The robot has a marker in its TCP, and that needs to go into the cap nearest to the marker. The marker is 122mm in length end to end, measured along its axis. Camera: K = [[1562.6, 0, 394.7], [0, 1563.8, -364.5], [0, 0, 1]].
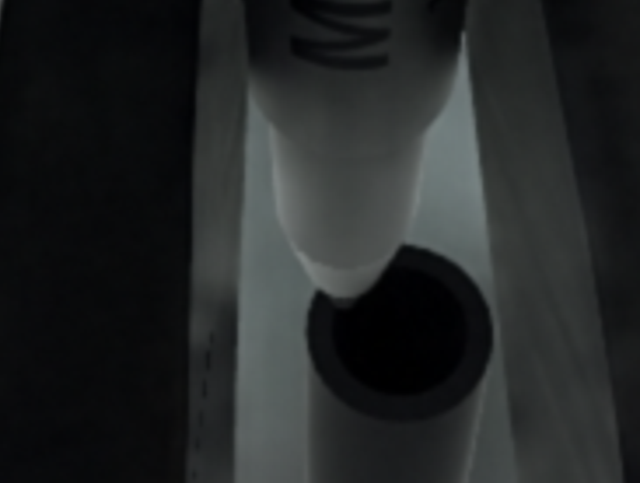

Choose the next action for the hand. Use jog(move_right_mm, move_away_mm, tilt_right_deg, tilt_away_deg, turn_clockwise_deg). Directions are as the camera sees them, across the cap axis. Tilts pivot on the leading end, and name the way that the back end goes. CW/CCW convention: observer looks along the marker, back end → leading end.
jog(4.0, 0.4, 0, 12, 0)
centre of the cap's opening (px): (399, 329)
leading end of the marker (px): (343, 299)
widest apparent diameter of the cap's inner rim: 136 px
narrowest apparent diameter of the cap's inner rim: 127 px
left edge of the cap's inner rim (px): (331, 323)
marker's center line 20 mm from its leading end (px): (347, 176)
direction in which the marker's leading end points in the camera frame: [-0.04, 0.67, 0.74]
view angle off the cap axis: 30.2°
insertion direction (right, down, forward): [-0.05, 0.81, 0.59]
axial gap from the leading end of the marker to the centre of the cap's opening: 4 mm
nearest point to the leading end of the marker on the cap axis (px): (402, 298)
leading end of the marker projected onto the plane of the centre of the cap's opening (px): (341, 329)
